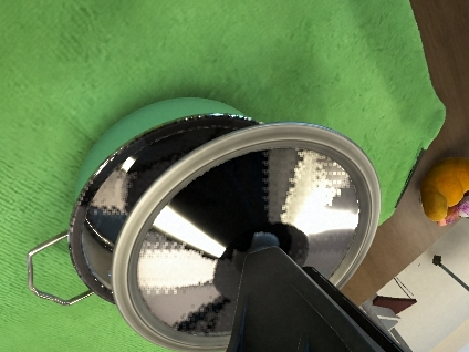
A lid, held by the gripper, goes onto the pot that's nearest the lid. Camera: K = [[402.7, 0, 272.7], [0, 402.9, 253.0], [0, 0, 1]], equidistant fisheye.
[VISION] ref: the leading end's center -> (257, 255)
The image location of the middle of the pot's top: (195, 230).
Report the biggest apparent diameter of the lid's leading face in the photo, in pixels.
254 px

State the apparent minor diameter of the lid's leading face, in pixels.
173 px

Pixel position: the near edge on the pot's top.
(137, 136)

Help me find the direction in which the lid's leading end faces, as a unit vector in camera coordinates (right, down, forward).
[-0.43, -0.64, 0.64]

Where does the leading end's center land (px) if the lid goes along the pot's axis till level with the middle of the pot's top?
(223, 202)

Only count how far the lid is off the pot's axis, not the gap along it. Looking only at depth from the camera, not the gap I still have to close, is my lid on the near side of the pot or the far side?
It's on the near side.

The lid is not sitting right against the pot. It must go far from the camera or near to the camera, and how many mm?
Far from the camera, by 6.1 mm.

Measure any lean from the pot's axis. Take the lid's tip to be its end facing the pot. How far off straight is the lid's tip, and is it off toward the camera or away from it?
5°, away from the camera

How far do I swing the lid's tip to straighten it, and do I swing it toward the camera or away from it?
5°, toward the camera
